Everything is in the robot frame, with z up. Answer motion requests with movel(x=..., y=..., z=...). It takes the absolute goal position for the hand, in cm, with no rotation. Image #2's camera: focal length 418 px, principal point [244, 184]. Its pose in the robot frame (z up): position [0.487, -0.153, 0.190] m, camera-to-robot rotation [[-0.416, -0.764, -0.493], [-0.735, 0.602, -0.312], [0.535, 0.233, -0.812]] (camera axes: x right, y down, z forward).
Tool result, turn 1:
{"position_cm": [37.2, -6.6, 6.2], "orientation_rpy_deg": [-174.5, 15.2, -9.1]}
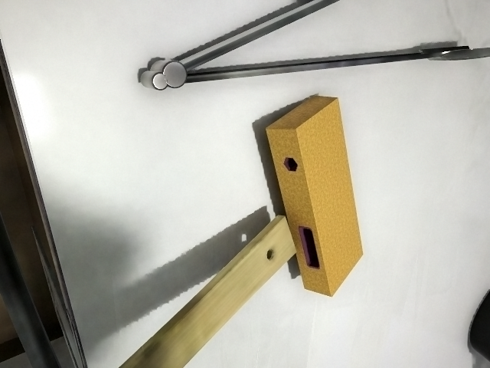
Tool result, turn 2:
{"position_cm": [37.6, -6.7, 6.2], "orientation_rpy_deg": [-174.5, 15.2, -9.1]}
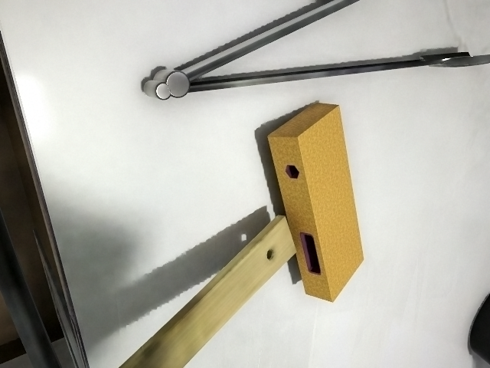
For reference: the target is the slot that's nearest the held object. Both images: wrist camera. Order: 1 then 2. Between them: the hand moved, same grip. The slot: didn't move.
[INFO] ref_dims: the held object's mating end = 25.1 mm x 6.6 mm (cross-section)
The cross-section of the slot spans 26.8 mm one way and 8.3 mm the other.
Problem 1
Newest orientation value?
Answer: [-174.5, 15.2, -9.1]
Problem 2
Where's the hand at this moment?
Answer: [37.6, -6.7, 6.2]
